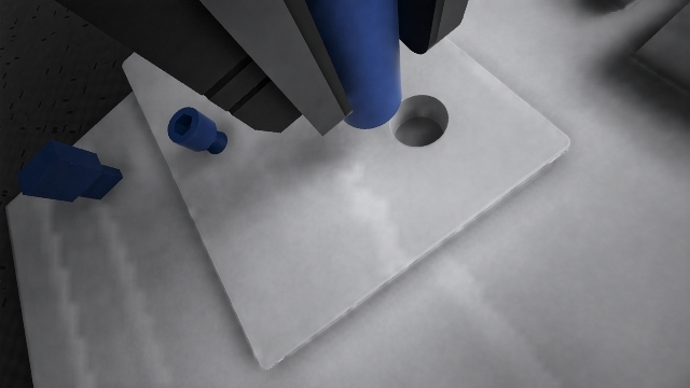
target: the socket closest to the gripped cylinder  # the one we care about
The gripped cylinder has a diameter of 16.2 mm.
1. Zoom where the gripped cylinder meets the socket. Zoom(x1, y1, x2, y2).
zoom(240, 0, 490, 250)
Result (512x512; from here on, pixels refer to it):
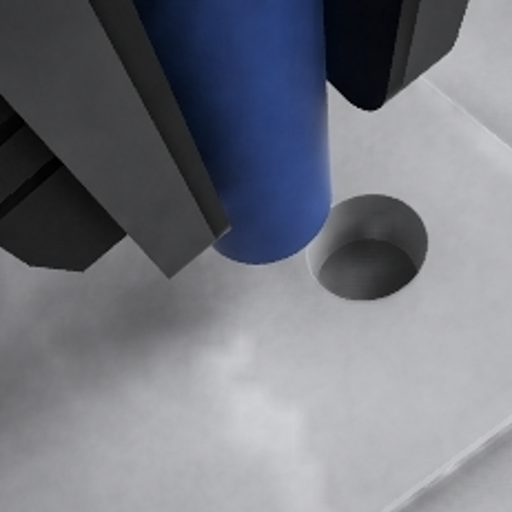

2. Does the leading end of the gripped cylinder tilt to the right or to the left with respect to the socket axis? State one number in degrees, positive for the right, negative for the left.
-2

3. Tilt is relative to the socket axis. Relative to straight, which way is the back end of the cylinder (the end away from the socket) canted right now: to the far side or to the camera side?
Camera side

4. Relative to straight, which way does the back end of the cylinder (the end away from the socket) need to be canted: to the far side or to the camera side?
Far side

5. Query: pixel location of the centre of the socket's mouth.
[365, 246]

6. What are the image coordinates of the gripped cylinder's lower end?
[263, 202]

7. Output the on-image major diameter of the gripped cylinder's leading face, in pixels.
138 px

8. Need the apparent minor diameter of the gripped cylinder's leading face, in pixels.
119 px

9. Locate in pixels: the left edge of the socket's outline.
[307, 259]

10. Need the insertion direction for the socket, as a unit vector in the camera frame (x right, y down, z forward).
[0.27, 0.21, 0.94]

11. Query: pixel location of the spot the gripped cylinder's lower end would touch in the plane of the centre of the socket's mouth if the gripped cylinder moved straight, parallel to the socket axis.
[285, 268]

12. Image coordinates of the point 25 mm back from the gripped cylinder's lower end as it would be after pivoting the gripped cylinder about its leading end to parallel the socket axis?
[201, 20]

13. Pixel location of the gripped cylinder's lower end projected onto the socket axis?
[363, 171]
